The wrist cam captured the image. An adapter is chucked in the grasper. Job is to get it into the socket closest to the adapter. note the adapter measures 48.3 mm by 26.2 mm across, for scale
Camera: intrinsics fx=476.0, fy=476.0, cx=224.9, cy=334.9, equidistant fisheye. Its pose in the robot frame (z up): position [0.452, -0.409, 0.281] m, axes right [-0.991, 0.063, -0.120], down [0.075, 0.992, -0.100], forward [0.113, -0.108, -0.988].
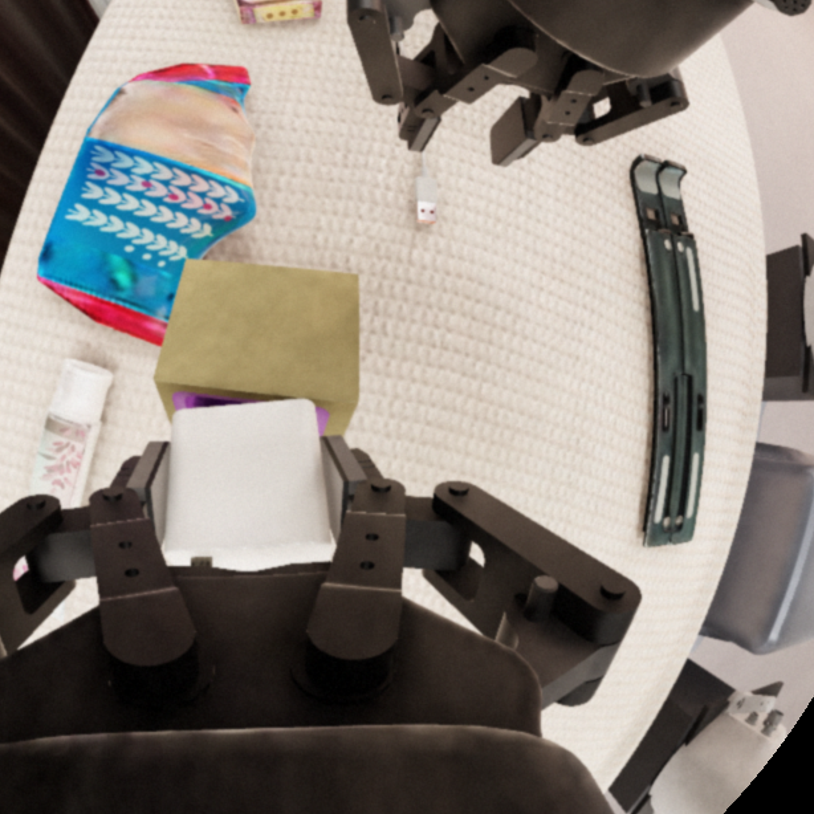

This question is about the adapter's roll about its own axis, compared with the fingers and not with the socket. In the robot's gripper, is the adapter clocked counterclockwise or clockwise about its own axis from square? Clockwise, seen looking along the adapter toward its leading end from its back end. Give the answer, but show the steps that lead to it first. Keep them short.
Across its leading end, its midline runs from (177, 429) to (314, 417)
Square in the fingers, that would run from (176, 425) to (314, 420)
So it's rolled about 6° counterclockwise
Final answer: Counterclockwise
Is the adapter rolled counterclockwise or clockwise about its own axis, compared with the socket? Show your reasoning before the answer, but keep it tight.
Across its leading end, its midline runs from (177, 429) to (314, 417)
Matched to the socket, that would run from (176, 425) to (314, 421)
So it's rolled about 6° counterclockwise
Final answer: Counterclockwise
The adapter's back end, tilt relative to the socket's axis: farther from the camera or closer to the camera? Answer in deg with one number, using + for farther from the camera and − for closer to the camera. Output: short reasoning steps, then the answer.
If it were straight, the adapter would be seen about 67° from end-on
It's seen about 58° from end-on
Its back end leans 67 - 58 = 9° closer to the camera, so its leading end points farther from the camera
Final answer: -9
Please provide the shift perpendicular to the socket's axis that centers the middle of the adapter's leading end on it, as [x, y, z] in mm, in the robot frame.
[1.6, 8.8, -16.5]
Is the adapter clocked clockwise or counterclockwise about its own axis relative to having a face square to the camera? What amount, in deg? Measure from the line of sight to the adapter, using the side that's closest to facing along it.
Counterclockwise, 5 degrees
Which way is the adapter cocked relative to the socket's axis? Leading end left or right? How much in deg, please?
Left, 9 degrees
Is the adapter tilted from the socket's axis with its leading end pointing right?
No
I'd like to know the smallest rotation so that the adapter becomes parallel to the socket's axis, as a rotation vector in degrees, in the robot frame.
[-7, 6, -8]
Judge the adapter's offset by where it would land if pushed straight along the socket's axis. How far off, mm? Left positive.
1.3 mm
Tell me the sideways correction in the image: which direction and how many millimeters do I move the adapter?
Right, 1.3 mm
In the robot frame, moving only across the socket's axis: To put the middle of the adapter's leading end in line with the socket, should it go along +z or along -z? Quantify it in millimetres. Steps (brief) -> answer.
Move right ≈ 1.3 mm, along [-0.98, 0.21, -0.06]
Move farther from the camera ≈ 18.7 mm, along [0.15, 0.46, -0.88]
z: 1.3 × -0.06 + 18.7 × -0.88 = -16.5 mm
Final answer: -z, 16.5 mm
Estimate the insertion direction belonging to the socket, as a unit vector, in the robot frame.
[-0.15, -0.86, -0.48]
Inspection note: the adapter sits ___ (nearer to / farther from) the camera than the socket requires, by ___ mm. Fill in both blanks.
Nearer to, 18.7 mm
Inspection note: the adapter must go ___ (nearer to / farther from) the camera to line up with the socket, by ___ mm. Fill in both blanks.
Farther from, 18.7 mm
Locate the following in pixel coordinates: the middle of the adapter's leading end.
(245, 423)
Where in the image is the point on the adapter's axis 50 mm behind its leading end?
(249, 563)
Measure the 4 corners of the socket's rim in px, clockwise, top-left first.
(182, 394), (317, 409), (309, 438), (191, 424)
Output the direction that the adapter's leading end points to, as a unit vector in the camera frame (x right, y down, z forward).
[0.00, -0.74, 0.68]
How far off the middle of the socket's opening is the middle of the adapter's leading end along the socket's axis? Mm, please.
10.7 mm
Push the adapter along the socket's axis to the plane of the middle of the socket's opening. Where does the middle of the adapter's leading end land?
(249, 397)
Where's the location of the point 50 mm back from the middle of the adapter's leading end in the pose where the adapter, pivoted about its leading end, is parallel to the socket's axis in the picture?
(222, 566)
